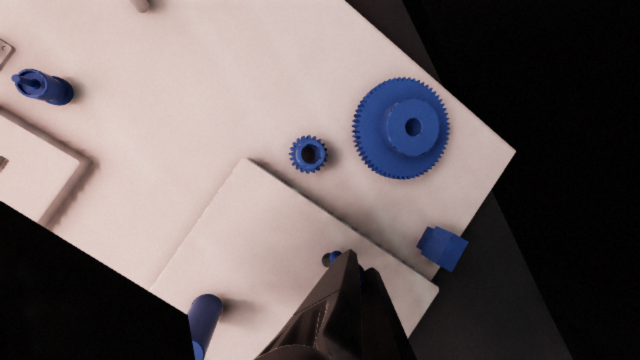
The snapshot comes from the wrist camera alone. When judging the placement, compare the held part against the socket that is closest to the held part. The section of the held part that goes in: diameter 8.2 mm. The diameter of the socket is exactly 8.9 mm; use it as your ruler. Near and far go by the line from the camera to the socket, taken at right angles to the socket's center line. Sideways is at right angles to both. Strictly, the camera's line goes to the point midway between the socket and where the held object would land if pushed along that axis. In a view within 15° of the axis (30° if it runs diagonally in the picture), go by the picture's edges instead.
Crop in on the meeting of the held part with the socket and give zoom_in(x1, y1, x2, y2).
zoom_in(280, 190, 380, 290)
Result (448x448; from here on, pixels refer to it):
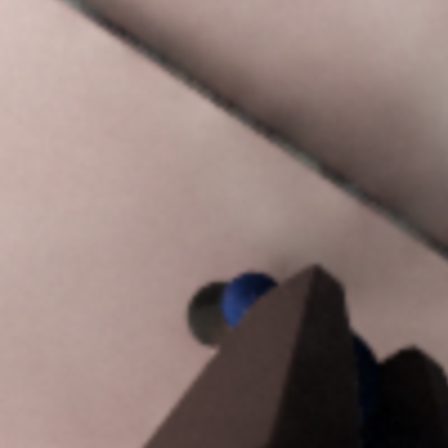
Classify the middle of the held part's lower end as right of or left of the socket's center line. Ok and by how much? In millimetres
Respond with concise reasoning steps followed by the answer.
Leading end at [249, 300], socket at [221, 314]
Gap along the axis ≈ 1.5 mm
Pushed straight in, it lands at [247, 295]
Its miss has a component of 32.0 px right
Scale that way ≈ 7.57 px/mm
Offset = 32.0 / 7.57 = 4.2 mm
So: 4.2 mm right
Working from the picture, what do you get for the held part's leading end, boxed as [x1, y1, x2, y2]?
[220, 269, 279, 331]
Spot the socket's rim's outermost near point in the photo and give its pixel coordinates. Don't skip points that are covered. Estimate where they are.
[205, 286]
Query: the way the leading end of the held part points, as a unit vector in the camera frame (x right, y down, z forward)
[-0.23, -0.04, 0.97]
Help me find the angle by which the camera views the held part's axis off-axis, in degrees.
25
